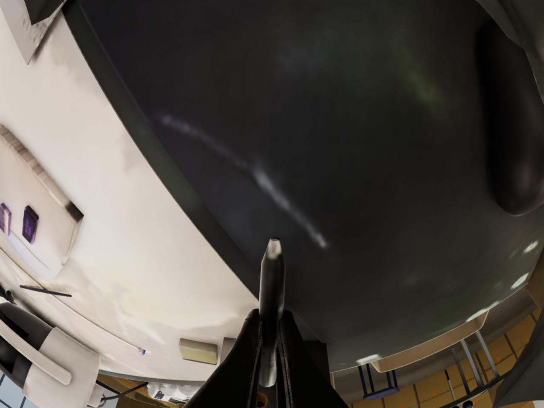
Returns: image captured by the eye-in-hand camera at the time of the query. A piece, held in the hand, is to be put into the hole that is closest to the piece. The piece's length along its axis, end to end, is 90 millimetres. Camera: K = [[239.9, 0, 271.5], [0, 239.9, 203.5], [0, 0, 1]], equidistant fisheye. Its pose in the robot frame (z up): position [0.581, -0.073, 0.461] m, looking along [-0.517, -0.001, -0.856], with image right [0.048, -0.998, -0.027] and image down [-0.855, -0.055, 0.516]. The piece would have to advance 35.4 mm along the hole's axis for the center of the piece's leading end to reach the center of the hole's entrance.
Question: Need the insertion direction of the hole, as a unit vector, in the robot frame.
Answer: [-1.00, 0.00, 0.00]
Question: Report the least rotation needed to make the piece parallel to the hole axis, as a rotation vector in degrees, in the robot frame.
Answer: [0, -11, -1]
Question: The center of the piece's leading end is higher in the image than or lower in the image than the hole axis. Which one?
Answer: higher
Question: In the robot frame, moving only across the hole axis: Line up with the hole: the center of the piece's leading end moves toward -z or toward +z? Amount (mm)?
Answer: 5 mm +z
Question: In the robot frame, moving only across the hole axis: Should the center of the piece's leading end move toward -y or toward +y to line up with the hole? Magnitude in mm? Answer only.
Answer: 4 mm +y
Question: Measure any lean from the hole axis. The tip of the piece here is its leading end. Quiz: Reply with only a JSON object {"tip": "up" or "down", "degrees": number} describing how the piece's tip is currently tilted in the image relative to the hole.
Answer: {"tip": "down", "degrees": 11.1}
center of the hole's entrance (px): [258, 400]
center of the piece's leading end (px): [266, 380]
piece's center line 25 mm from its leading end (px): [268, 357]
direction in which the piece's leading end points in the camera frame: [-0.04, 0.94, 0.34]
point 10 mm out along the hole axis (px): [258, 397]
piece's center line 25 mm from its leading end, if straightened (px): [268, 365]
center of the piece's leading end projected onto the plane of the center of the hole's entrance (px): [265, 393]
